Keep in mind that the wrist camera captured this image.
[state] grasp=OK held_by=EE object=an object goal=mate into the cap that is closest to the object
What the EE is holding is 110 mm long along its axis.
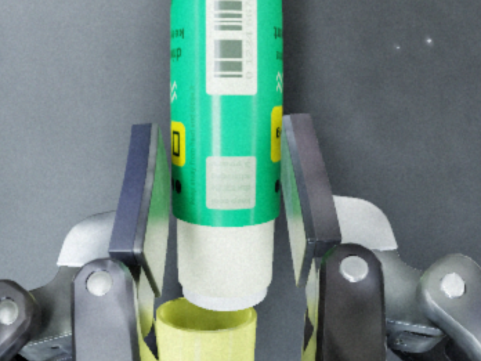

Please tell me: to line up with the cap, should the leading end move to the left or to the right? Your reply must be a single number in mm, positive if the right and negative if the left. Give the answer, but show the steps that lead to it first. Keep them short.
Leading end at (224, 291), cap at (206, 312)
Gap along the axis ≈ 8.0 mm
Pushed straight in, it lands at (223, 316)
Its miss has a component of 17.7 px to the right
Scale that way ≈ 3.31 px/mm
Offset = 17.7 / 3.31 = 5.3 mm
Answer: -5.3
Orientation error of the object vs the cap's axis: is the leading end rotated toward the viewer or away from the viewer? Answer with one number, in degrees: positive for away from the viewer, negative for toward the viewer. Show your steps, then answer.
If it were straight, the object would be seen about 71° from end-on
It's seen about 63° from end-on
Its tail end leans 71 - 63 = 8° toward the viewer, so its leading end points away from the viewer
Answer: 8
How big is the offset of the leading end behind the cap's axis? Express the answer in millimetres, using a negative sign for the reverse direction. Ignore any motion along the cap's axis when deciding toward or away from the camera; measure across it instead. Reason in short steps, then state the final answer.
Leading end at (224, 291), cap at (206, 312)
Gap along the axis ≈ 8.0 mm
Pushed straight in, it lands at (223, 316)
Its miss has a component of 3.8 px toward the viewer
Scale that way ≈ 1.24 px/mm
Offset = 3.8 / 1.24 = 3.1 mm
Answer: -3.1
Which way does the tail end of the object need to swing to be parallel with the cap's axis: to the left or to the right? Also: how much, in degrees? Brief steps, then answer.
Leading end at (224, 291)
50 mm back along its center line: (226, 120)
If it were straight, that would be at (227, 120)
The difference has a component of 1.9 px to the left
At about 3.63 px/mm, that's 1.9 / 3.63 = 0.5 mm
Its tail end leans asin(0.5 / 50) = 1° that way, so its leading end points to the right
Answer: 1 degree right
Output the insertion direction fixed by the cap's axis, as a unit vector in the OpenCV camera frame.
[-0.01, 1.00, 0.00]
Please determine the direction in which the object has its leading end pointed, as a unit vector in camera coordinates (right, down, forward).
[0.00, 0.99, 0.12]
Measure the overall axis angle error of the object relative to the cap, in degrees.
7
